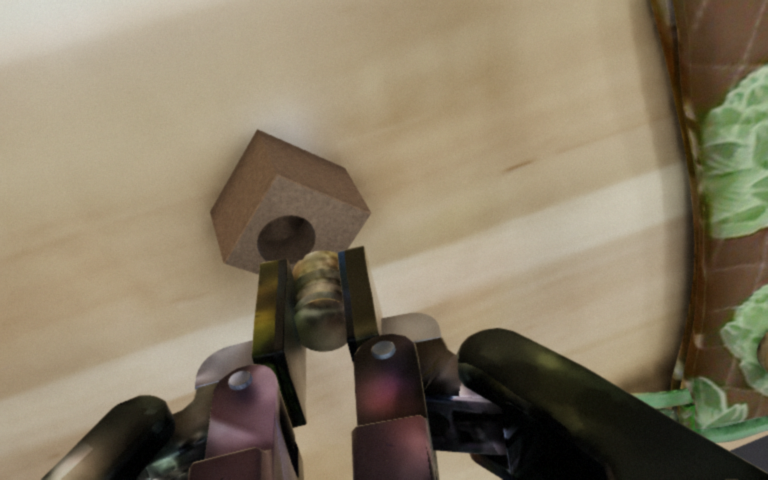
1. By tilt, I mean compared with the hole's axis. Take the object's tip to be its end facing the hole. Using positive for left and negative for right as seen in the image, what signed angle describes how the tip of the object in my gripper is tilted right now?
-11°
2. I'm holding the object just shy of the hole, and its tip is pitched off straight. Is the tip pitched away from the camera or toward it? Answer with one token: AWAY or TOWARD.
AWAY
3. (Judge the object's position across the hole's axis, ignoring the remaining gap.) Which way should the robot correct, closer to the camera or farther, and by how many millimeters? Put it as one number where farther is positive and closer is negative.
+6.5 mm
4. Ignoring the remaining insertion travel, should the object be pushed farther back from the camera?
Yes.
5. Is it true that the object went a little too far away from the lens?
No
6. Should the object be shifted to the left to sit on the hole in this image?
Yes
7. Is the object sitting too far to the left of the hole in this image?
No
